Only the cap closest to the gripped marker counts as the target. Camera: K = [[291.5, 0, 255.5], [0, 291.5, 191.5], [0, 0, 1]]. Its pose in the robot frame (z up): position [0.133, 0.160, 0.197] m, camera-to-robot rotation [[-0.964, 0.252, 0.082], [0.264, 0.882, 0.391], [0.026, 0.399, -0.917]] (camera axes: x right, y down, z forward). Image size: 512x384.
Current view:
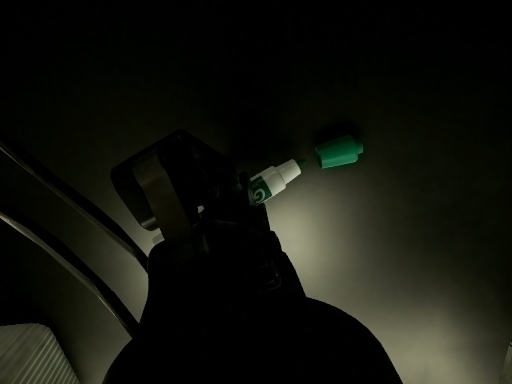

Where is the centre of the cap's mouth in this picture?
(318, 157)

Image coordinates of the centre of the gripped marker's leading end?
(305, 160)

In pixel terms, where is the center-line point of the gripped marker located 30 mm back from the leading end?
(267, 183)

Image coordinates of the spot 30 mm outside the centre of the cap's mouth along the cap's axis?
(275, 169)

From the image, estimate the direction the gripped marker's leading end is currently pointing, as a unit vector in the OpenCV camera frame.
[0.85, -0.52, 0.07]

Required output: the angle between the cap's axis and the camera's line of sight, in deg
81°

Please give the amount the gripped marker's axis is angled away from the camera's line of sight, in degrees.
75°

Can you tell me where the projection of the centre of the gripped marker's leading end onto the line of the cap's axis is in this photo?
(305, 161)

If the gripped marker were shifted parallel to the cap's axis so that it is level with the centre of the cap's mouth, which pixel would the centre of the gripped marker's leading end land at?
(318, 157)

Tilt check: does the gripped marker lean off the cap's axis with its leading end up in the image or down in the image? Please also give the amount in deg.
up, 16°

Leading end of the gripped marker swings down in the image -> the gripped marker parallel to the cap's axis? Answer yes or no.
yes

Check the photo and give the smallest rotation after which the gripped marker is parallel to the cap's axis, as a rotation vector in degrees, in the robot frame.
[0, 14, -12]

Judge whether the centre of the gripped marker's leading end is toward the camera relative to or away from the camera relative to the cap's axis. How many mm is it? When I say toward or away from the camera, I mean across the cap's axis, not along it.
Hard to tell from this view: somewhere between 13 mm toward and 5 mm away. I'd look again from closer, or from another side.

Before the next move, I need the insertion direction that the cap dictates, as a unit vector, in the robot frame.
[-1.00, 0.00, 0.00]

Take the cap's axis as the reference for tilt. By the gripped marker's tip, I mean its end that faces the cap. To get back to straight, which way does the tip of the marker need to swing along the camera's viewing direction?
Toward the camera

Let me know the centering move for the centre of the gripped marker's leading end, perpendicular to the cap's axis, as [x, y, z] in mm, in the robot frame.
[0.0, 0.9, -1.9]

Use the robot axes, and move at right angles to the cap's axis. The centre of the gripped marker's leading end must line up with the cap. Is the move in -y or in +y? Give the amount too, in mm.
+y, 1 mm
